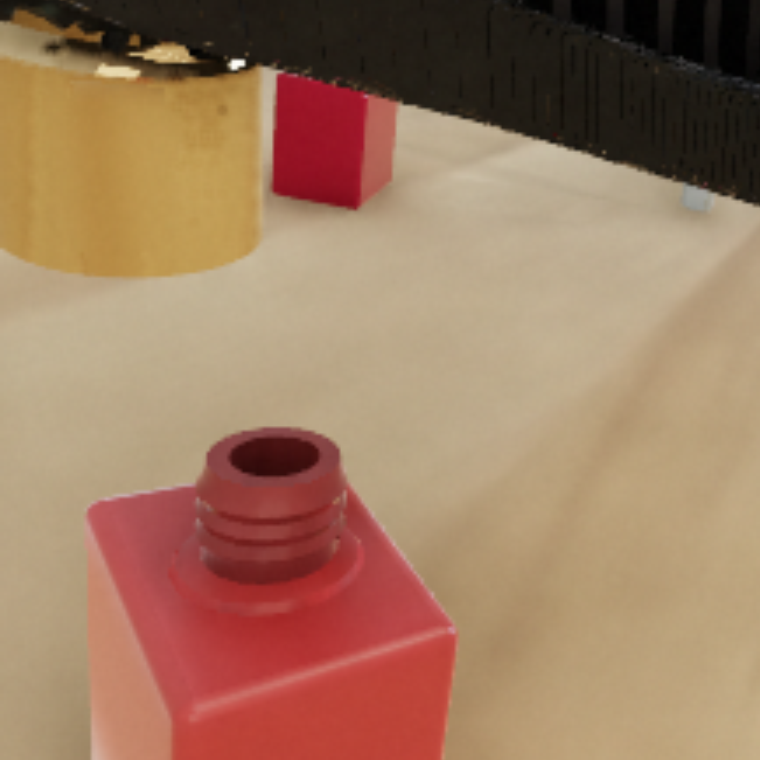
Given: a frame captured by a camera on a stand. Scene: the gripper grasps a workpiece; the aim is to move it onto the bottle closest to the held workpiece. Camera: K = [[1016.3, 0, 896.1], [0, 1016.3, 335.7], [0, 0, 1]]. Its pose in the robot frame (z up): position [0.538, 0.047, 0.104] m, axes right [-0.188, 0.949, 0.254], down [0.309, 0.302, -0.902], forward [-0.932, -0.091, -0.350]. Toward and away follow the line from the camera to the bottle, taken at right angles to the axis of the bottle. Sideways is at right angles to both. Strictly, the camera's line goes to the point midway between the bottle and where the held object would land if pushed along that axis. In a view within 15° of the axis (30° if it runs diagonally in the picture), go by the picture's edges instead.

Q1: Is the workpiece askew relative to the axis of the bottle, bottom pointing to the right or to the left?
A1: Right

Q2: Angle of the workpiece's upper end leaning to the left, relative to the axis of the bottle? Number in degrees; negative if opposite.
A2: 2
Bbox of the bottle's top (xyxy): [204, 426, 342, 488]

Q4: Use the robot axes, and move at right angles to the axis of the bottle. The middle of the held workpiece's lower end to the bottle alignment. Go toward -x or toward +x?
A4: -x
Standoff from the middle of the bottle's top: 18 mm
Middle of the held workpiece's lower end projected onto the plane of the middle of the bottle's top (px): (137, 424)

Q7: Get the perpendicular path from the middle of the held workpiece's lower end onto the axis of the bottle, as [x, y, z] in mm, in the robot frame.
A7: [-2.2, 11.3, 0.0]

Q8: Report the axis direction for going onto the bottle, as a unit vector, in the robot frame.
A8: [0.00, 0.00, -1.00]
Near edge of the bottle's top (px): (278, 488)

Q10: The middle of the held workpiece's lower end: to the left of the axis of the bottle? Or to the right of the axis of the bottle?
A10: Left

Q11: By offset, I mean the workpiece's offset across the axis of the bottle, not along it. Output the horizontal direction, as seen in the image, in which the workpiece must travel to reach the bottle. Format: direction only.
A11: right

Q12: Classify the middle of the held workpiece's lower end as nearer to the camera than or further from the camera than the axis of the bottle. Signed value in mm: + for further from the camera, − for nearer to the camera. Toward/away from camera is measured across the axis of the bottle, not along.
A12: 6

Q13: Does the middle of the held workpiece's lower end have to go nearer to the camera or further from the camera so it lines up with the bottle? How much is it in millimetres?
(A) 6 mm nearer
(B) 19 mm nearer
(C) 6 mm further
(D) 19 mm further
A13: A
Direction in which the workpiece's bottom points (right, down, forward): [-0.26, 0.87, 0.43]
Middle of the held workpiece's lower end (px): (135, 228)

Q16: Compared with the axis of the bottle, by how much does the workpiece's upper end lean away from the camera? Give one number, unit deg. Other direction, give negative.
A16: -4
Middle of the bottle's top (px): (275, 455)
